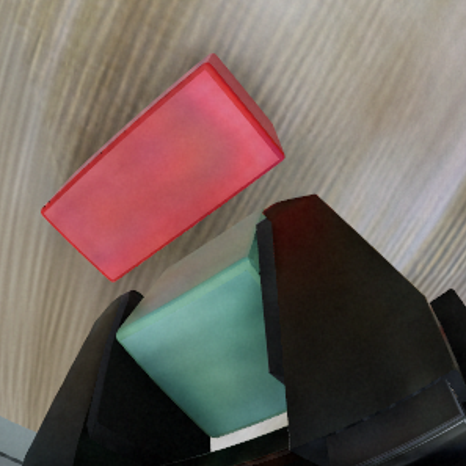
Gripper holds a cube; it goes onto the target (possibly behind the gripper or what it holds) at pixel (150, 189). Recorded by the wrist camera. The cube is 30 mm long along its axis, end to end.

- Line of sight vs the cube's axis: 27°
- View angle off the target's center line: 27°
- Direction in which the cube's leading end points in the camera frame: [0.14, -0.13, 0.98]
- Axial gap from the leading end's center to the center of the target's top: 13 mm
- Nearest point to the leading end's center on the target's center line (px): (139, 214)
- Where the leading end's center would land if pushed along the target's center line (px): (246, 256)
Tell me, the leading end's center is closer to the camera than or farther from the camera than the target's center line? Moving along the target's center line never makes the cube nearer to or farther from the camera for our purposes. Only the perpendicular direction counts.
Farther
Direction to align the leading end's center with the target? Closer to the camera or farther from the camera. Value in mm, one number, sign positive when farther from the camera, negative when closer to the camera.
-15
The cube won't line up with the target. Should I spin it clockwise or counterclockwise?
Spin it 2° counterclockwise.
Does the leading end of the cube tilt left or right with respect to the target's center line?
Right
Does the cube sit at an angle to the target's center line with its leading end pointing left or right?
Right
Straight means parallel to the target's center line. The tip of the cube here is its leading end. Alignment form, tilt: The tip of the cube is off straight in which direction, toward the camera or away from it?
The tip is off straight by 11° away from the camera.
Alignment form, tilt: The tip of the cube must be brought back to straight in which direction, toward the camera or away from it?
The tip must be brought back 11° toward the camera.
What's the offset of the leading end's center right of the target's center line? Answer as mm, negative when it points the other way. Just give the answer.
26
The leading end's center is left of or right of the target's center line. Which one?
Right
